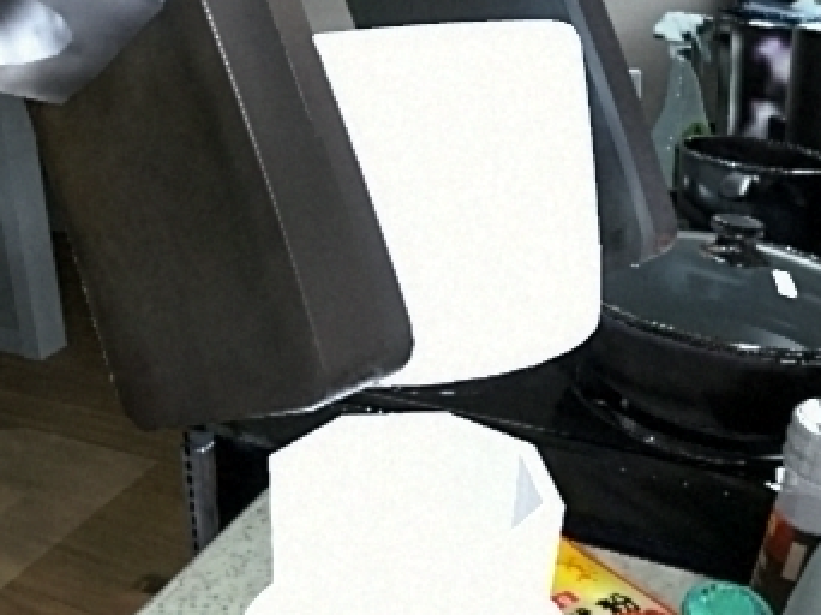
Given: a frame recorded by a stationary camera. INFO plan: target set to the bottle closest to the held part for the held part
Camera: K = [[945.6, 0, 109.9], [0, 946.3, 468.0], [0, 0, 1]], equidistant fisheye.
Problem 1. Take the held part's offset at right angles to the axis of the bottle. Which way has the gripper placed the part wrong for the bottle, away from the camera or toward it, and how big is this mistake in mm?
Away from the camera, 1 mm.

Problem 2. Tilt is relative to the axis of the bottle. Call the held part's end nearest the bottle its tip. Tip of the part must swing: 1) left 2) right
1

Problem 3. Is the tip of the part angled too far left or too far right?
Too far right

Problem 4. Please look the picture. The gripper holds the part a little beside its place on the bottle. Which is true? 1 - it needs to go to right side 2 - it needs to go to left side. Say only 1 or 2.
1

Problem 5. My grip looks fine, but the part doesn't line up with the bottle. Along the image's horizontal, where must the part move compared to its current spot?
To the right of it.

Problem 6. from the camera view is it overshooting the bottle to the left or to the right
to the left

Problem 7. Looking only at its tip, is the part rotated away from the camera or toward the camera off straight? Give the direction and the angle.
Toward the camera, 5°

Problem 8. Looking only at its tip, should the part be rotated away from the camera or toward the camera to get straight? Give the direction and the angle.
Away from the camera, 5°

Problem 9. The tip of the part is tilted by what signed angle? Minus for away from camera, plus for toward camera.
+5°
